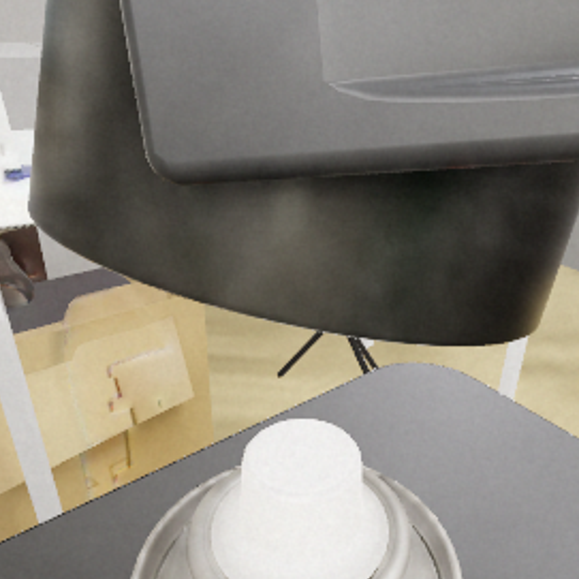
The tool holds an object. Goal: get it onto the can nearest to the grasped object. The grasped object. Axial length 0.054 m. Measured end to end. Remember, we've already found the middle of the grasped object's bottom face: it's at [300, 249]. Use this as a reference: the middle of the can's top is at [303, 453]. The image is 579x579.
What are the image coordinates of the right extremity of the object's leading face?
[522, 299]
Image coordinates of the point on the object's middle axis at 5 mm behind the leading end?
[311, 203]
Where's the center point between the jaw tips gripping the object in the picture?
[240, 98]
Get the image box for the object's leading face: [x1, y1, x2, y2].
[28, 186, 538, 348]
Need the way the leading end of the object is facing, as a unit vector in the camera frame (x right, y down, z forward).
[-0.24, 0.92, 0.29]
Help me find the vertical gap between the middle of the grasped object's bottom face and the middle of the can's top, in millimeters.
30 mm
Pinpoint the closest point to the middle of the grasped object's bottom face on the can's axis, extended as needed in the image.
[308, 244]
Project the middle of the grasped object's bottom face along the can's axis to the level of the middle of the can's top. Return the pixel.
[297, 459]
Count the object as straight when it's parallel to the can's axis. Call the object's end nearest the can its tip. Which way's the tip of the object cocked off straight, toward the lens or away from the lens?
Toward
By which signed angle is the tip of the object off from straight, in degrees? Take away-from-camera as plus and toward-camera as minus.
-10°
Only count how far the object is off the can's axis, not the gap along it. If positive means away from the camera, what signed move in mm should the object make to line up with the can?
+1 mm
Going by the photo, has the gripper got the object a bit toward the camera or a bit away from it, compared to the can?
A bit toward the camera, 1 mm.
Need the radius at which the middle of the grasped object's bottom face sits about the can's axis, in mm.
2 mm
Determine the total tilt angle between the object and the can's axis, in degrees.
15°
